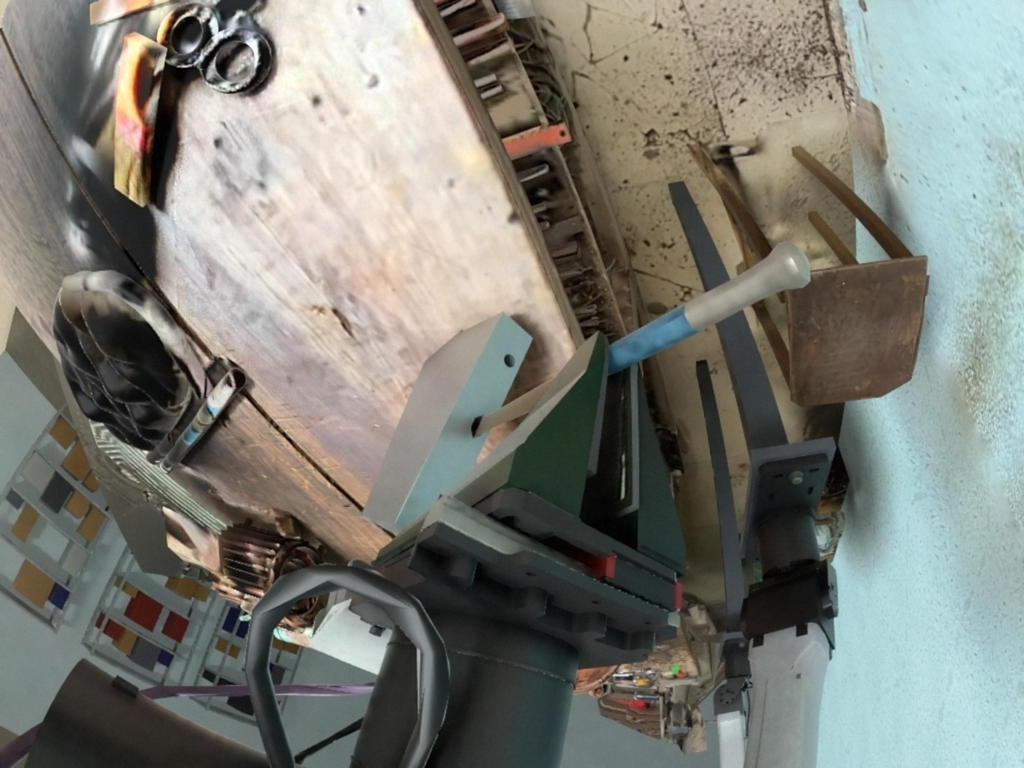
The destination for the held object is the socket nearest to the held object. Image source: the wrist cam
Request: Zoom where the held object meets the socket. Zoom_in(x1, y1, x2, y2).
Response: zoom_in(430, 390, 530, 490)
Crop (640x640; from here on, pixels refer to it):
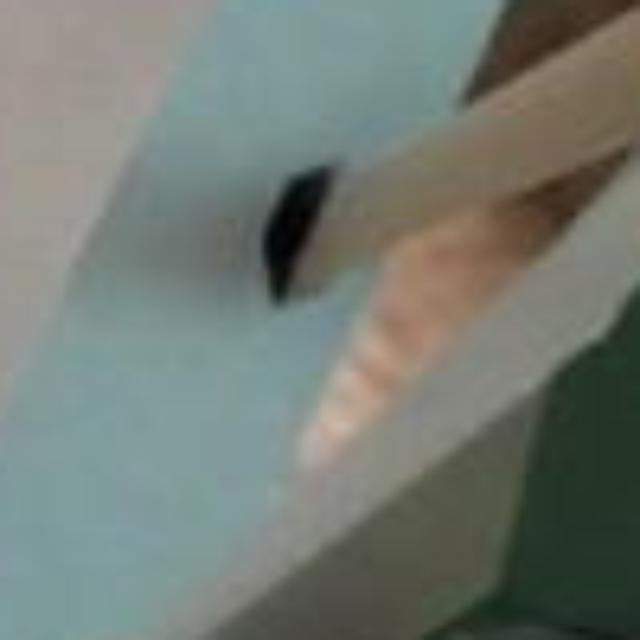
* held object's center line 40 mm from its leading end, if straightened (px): (601, 187)
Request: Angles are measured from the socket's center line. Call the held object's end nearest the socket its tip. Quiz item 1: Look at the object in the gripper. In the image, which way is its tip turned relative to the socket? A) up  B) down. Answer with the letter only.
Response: B
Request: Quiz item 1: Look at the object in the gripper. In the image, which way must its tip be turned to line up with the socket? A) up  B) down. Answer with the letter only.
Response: A
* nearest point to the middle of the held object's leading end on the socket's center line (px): (328, 230)
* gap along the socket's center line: 3.2 mm
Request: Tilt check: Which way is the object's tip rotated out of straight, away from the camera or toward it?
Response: The tip is rotated 5.8° away from the camera.
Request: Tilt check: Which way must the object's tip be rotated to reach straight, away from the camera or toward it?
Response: The tip must be rotated 5.8° toward the camera.
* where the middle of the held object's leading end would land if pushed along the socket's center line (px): (292, 242)
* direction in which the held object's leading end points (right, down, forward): [-0.50, 0.30, 0.81]
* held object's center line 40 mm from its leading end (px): (543, 123)
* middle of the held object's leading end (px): (312, 239)
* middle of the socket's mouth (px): (308, 233)
